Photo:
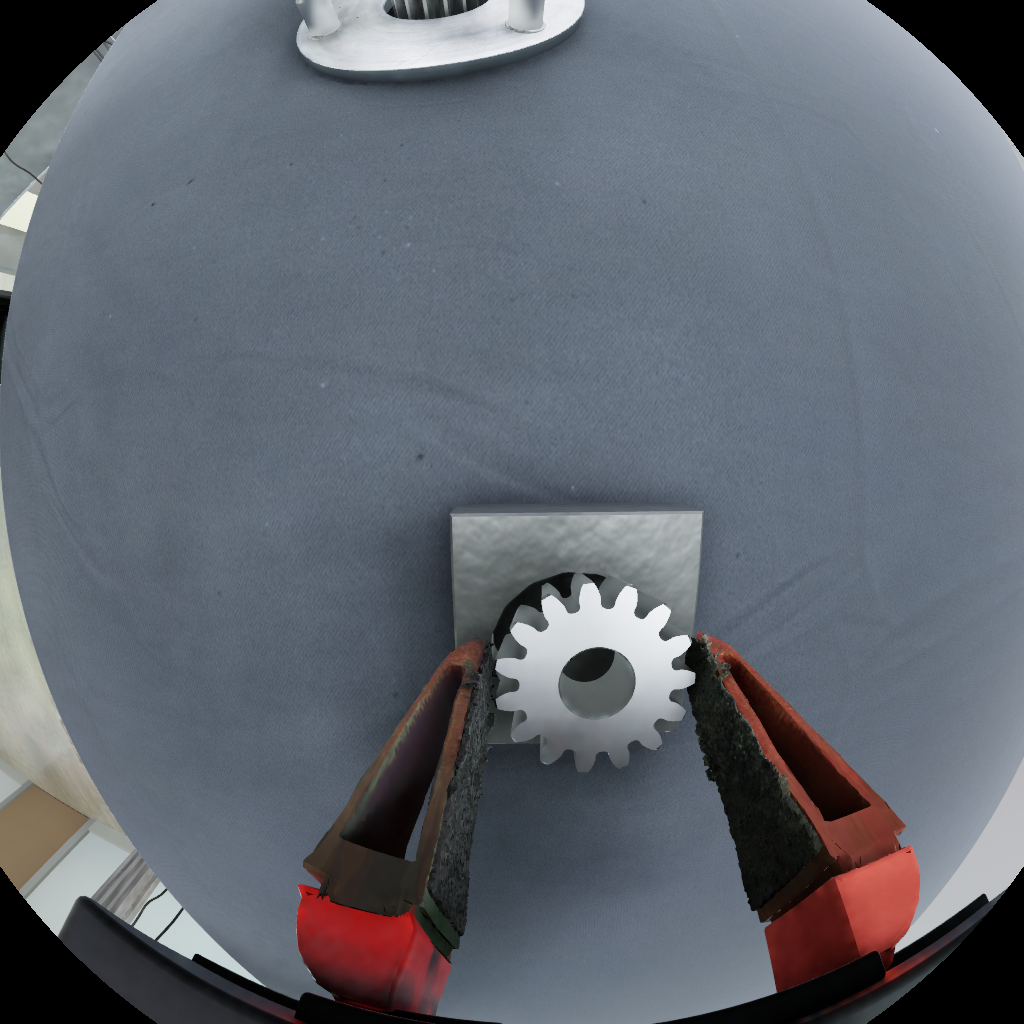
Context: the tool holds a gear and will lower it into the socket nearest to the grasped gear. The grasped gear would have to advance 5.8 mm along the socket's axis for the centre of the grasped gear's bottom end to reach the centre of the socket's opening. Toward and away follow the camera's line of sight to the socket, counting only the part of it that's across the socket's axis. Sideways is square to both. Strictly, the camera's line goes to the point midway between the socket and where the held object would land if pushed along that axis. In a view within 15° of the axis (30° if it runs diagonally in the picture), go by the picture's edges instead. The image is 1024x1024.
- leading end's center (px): x=585, y=653
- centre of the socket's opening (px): x=571, y=649
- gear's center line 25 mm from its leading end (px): x=597, y=684
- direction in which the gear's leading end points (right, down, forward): [0.07, 0.08, 0.99]
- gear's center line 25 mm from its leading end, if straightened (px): x=606, y=705
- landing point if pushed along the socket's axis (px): x=581, y=644
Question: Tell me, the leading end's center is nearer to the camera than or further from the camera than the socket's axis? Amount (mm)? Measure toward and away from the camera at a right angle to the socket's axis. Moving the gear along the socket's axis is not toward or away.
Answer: nearer, 0.2 mm
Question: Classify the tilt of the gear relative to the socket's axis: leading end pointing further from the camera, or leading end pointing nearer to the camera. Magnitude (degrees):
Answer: further, 12°
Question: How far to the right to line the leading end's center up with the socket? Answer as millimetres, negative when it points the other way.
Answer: -2.9
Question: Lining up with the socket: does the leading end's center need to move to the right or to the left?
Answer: left
